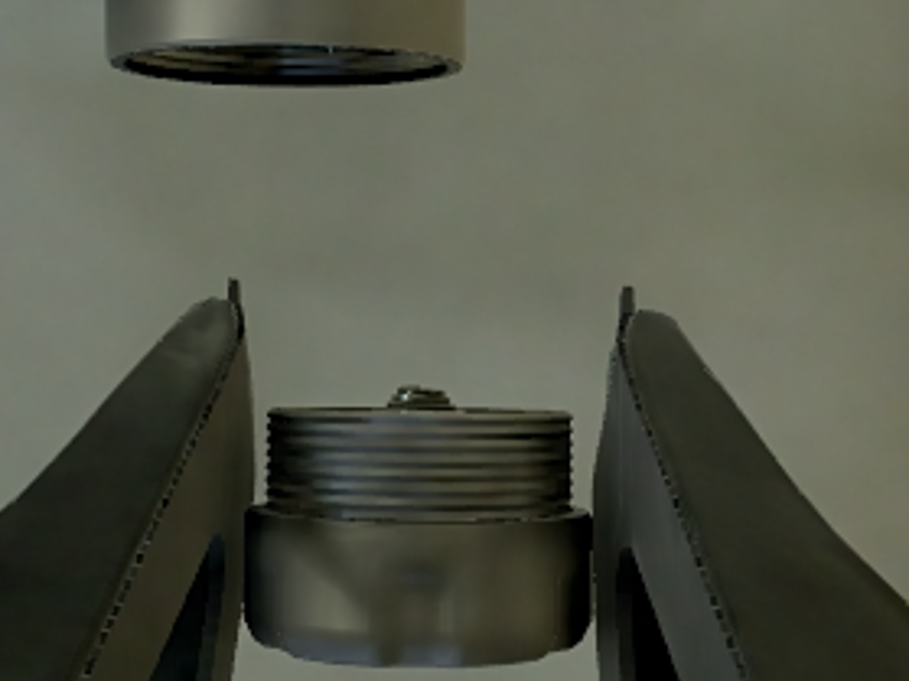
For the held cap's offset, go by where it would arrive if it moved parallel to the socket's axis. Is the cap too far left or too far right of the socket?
right
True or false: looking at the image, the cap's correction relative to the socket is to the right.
False
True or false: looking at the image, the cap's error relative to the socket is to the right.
True
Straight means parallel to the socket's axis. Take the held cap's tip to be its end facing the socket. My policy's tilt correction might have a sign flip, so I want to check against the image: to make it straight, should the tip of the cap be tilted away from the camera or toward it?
The tip should be tilted toward the camera.
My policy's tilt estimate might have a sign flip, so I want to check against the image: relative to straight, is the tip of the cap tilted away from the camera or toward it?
The tip is tilted away from the camera.
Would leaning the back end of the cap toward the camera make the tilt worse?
Yes
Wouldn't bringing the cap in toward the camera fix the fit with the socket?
Yes
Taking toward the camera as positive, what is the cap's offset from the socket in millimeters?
-3.0 mm
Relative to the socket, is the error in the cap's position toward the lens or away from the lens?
Away from the lens
